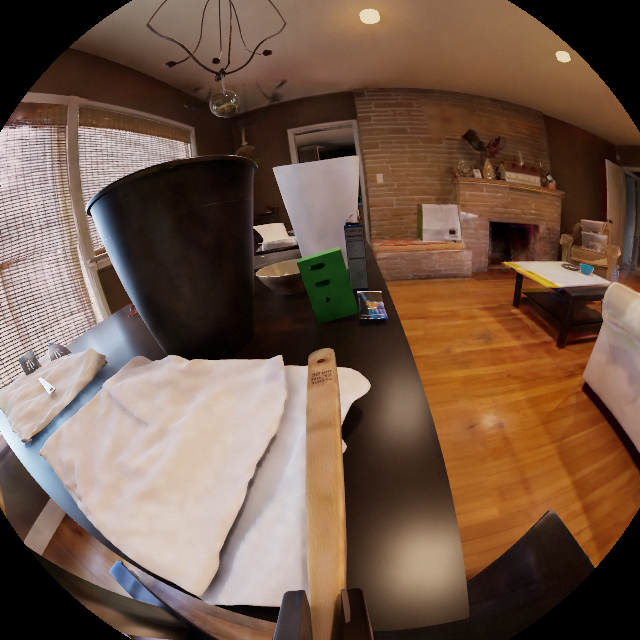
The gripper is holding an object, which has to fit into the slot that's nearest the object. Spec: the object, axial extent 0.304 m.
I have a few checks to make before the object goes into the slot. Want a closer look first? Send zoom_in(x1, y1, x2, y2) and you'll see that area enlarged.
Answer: zoom_in(250, 210, 450, 410)
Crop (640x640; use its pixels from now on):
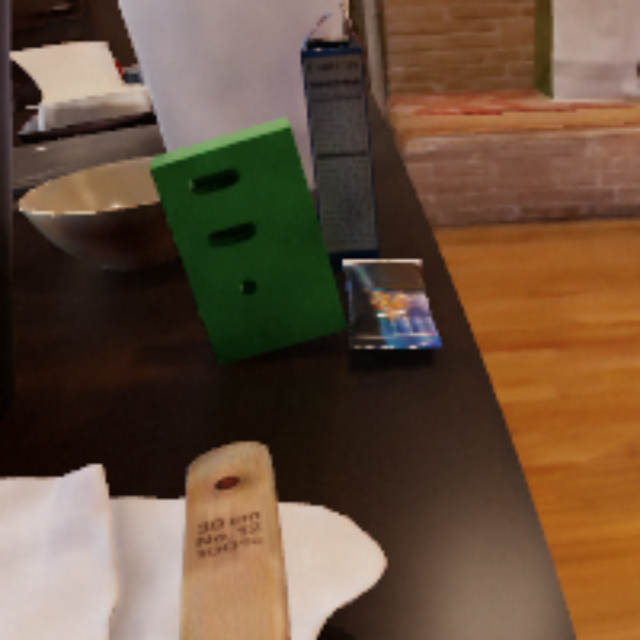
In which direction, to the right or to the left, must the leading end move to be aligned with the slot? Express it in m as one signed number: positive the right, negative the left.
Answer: 0.0042
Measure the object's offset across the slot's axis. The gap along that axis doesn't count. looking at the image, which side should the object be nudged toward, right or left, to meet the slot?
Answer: right
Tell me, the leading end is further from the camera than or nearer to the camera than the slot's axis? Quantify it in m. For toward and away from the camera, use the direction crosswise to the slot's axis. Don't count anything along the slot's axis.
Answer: further, 0.0004 m
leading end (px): x=229, y=455
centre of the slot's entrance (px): x=232, y=235
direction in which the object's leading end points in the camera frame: [-0.01, -0.36, 0.93]
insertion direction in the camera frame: [-0.01, -0.42, 0.91]
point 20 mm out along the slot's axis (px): x=233, y=248
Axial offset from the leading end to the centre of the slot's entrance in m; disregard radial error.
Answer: Hard to tell at this size: probably 0.1800 to 0.2220 m. A closer look would settle it.
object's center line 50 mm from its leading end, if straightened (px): x=232, y=577
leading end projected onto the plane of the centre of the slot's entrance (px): x=223, y=237
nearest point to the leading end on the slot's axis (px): x=244, y=454
